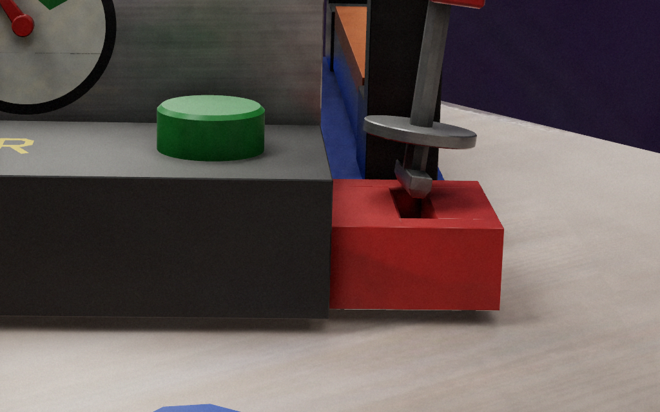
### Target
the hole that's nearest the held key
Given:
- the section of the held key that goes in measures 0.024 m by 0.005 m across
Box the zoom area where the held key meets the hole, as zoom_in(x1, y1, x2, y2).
zoom_in(230, 0, 580, 350)
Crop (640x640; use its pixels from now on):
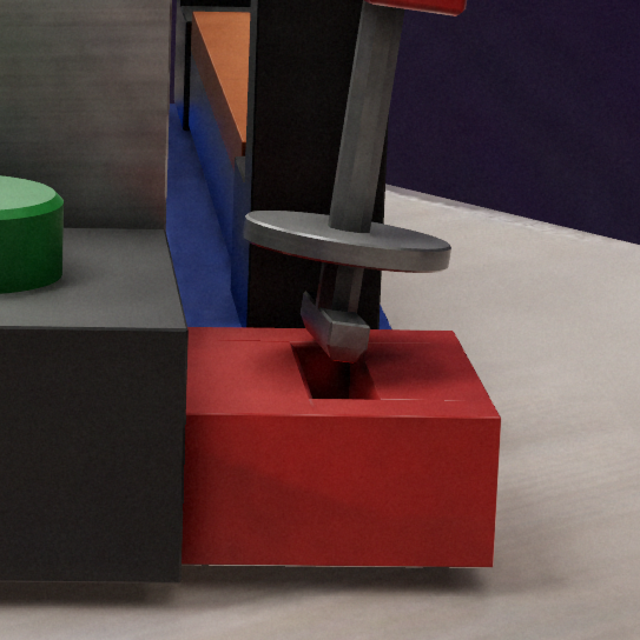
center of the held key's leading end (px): [330, 346]
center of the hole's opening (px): [333, 369]
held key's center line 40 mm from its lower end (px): [379, 30]
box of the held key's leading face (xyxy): [299, 328, 362, 365]
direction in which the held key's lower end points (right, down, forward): [-0.15, 0.98, 0.17]
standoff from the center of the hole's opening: 2 mm
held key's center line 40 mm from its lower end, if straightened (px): [343, 30]
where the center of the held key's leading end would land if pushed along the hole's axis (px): [329, 362]
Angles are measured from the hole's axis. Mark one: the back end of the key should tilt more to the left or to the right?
left
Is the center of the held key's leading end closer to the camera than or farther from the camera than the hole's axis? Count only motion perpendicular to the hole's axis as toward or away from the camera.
farther
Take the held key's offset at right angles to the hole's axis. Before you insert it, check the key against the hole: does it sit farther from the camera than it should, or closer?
Farther
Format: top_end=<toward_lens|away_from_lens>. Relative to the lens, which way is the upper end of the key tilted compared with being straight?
top_end=away_from_lens
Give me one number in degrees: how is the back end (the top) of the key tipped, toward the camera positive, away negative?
-6°
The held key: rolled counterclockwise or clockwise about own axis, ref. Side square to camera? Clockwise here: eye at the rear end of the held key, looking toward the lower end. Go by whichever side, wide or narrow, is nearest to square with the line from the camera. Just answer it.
counterclockwise
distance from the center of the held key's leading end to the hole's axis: 3 mm
